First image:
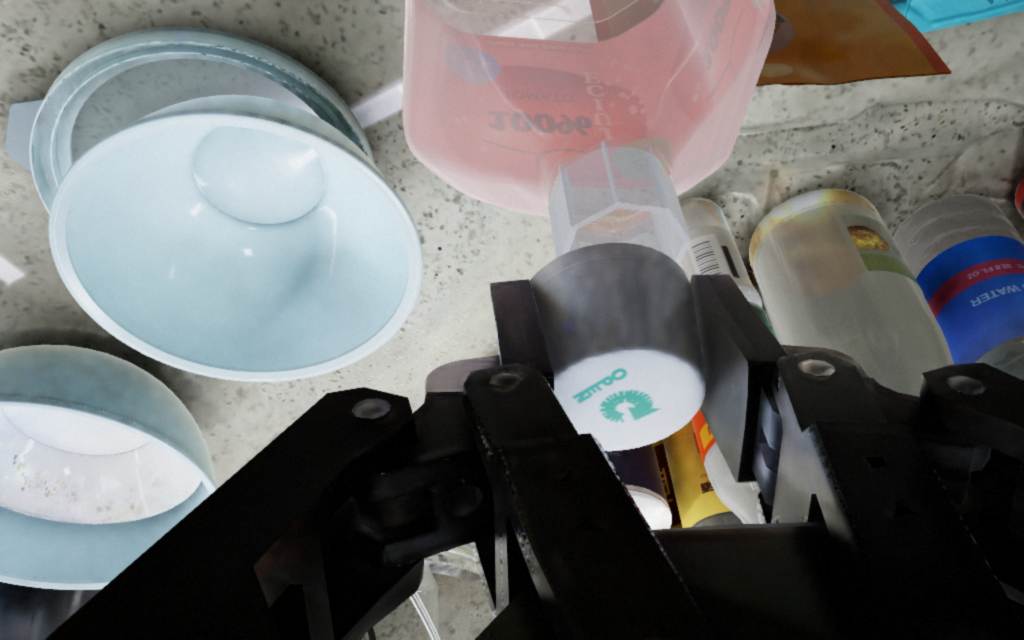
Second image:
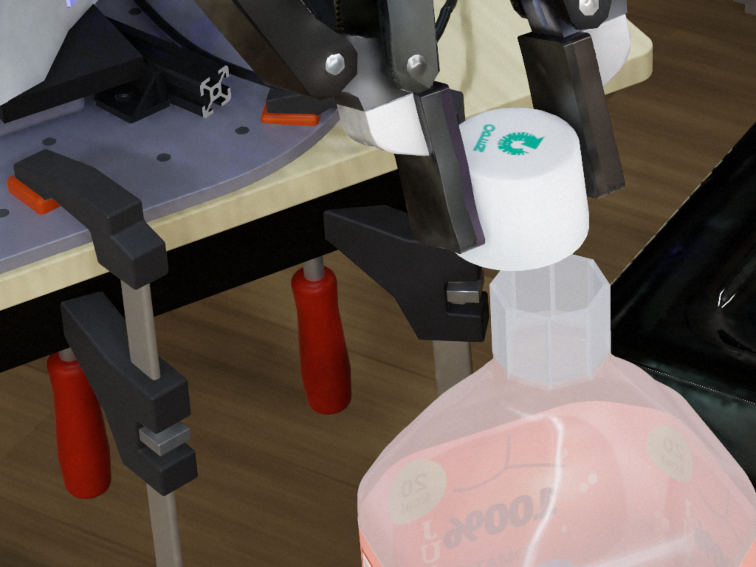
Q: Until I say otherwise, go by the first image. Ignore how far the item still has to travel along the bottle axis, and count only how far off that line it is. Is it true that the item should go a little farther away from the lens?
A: Yes
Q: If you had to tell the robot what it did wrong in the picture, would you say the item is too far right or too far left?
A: I'd say it's too far left.
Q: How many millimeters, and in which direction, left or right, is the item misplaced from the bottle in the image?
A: 5.9 mm, left
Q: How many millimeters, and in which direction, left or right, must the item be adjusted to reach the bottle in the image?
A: 5.9 mm, right
